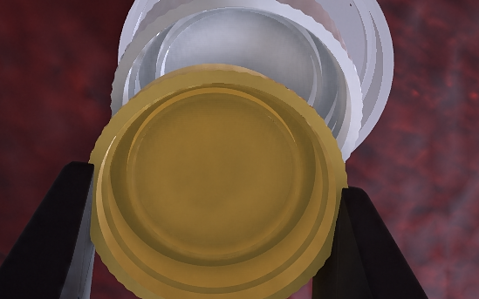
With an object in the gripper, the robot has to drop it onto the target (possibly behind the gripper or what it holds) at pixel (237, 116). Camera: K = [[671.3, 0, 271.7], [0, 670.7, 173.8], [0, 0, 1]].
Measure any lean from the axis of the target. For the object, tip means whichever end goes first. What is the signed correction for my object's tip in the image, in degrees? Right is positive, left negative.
4°
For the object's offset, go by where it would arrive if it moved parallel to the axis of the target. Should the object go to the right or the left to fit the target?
It should go to the right.
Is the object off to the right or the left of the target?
It's off to the left.
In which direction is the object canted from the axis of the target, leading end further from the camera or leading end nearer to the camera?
Further
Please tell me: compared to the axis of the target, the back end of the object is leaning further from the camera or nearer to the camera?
Nearer
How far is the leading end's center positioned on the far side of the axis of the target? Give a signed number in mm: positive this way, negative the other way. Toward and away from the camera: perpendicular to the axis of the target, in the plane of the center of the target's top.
6.4
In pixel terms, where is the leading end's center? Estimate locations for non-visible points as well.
[214, 169]
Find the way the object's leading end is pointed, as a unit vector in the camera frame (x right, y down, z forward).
[-0.12, -0.30, 0.95]
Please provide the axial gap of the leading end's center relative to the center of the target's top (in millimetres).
4.2 mm
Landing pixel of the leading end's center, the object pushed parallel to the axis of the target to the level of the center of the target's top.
[215, 153]
